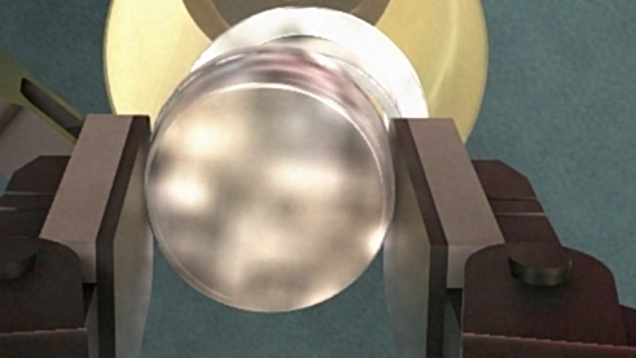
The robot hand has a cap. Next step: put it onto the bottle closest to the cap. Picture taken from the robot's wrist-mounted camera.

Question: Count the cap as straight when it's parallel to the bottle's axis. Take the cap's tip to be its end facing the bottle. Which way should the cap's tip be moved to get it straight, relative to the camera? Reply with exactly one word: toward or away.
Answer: away

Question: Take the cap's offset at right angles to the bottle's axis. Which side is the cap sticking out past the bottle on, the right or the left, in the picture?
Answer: left

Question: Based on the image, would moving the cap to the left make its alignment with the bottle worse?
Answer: Yes
